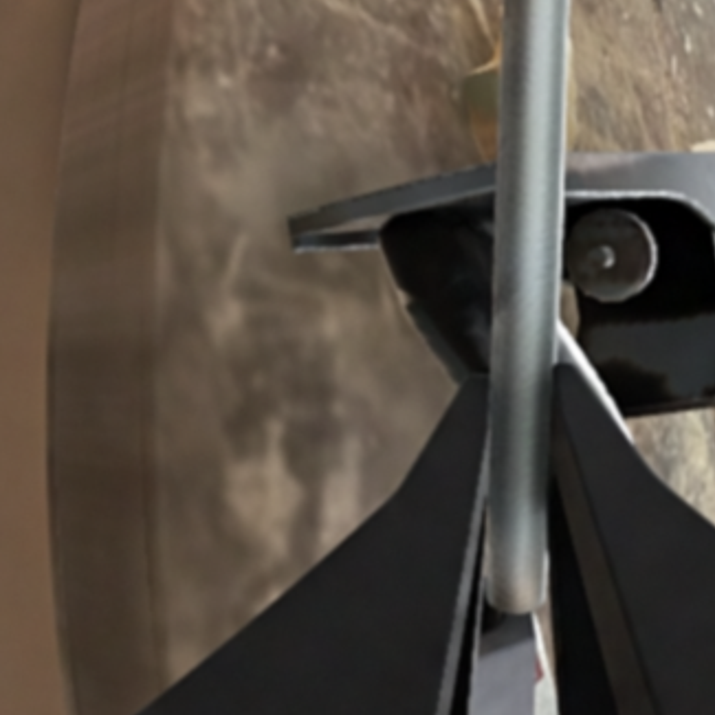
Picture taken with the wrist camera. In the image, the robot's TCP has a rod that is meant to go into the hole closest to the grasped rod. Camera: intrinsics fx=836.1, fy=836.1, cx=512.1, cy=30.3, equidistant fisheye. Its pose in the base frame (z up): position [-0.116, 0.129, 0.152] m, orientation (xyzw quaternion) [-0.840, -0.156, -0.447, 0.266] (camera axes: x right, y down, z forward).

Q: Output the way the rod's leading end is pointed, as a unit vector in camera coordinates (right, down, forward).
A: [-0.03, 1.00, -0.06]

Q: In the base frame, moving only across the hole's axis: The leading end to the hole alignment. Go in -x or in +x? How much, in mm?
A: 5.7 mm -x

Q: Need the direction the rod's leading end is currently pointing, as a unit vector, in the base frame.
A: [0.44, -0.84, -0.31]

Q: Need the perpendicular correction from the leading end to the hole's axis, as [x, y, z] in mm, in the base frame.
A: [-5.7, -0.8, -6.4]

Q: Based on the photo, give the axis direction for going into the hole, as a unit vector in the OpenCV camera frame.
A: [-0.02, 1.00, -0.06]

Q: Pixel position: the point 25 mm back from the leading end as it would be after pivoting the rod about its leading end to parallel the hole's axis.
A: (518, 455)

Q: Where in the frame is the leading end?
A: (515, 601)

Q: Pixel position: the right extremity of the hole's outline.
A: (500, 612)

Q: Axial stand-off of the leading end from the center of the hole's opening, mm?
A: 1.4 mm

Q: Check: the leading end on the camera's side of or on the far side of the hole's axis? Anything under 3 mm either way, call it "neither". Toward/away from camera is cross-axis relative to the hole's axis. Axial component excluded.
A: neither

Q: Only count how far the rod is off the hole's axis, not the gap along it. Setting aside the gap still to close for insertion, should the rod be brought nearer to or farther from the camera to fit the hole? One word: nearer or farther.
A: nearer

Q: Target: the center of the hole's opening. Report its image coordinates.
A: (455, 611)

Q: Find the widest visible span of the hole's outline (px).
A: 89

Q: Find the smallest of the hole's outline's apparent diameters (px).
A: 49

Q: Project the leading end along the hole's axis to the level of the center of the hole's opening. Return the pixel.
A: (515, 608)

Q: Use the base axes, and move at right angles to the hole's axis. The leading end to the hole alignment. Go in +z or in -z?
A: -z

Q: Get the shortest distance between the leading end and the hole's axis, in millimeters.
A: 8.6
